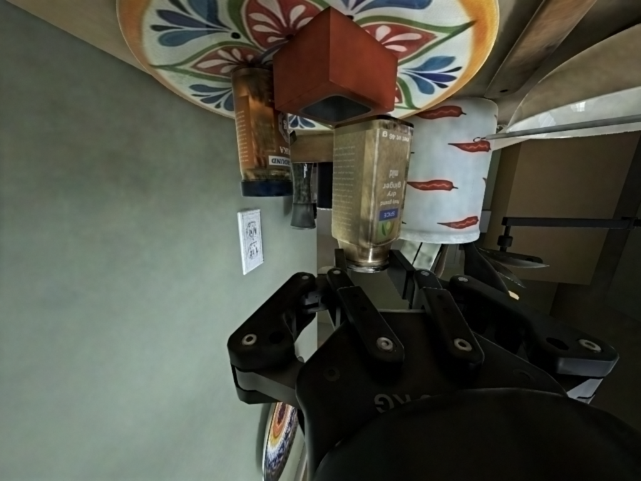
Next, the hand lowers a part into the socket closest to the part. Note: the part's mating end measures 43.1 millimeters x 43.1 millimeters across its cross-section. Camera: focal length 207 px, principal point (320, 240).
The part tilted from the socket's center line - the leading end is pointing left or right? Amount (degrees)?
0.9 deg right

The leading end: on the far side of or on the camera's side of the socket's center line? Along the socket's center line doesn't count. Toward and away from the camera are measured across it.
camera's side

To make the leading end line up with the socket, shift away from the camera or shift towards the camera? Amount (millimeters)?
28.6 mm away

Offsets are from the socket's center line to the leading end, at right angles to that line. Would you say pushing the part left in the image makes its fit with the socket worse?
No

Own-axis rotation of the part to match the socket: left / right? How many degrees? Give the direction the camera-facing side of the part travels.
1.0 deg right

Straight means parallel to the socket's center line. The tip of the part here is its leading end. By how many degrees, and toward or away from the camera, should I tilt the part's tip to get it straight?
3.7 degrees, away from the camera.

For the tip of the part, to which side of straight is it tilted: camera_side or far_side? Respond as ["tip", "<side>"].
["tip", "camera_side"]

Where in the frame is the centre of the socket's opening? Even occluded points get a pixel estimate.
(335, 110)

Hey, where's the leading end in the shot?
(373, 124)

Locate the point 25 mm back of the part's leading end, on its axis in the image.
(370, 162)

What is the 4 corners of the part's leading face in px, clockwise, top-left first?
(330, 124), (382, 111), (417, 124), (367, 132)

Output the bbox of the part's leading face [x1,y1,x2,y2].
[330, 111, 417, 132]

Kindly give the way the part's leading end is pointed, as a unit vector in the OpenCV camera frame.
[0.01, -0.95, -0.30]

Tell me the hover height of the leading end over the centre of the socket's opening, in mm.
19.0

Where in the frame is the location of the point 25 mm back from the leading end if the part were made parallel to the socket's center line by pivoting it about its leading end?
(371, 162)
